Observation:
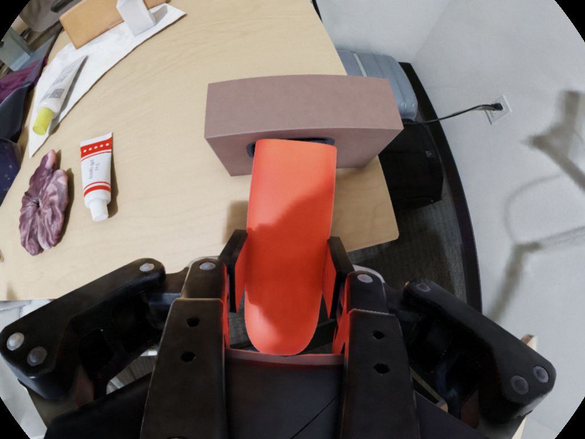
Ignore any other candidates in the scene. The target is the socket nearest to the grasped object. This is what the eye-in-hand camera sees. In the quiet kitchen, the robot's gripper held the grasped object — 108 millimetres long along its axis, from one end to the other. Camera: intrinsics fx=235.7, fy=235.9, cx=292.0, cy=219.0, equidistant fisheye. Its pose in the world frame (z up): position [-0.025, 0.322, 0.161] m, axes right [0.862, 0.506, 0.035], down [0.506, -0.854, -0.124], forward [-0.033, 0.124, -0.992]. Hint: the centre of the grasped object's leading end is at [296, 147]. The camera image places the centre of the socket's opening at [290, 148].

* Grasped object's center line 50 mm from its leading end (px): [287, 246]
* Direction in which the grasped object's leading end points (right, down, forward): [0.09, -1.00, 0.05]
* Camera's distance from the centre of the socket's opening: 13.1 cm
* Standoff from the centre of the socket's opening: 3.5 mm
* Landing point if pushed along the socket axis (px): [295, 141]
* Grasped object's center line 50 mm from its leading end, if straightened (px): [305, 246]

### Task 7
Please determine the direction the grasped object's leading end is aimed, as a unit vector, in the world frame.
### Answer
[-0.43, 0.90, 0.08]

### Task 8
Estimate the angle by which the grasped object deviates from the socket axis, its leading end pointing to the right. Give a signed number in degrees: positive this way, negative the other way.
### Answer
10

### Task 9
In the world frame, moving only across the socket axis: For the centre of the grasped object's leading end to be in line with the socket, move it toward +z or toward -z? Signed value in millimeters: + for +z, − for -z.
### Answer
-8.6

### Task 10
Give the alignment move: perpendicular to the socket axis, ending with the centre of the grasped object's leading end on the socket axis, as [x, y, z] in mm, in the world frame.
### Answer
[-1.9, -1.3, -8.6]

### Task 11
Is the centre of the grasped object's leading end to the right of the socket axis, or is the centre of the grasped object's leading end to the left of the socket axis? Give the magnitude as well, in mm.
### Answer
Right, 3.0 mm

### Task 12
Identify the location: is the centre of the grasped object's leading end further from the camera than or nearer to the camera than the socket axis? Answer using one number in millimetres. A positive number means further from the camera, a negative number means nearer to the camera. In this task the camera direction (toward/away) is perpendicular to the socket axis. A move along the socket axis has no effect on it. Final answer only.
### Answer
-8.4

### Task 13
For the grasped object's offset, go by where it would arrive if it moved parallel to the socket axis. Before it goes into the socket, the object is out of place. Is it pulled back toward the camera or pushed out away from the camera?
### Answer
Pulled back

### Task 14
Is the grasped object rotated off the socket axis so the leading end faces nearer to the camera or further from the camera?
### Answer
Nearer

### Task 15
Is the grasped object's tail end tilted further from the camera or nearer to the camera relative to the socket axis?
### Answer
Further
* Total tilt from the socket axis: 11°
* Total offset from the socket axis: 8.9 mm
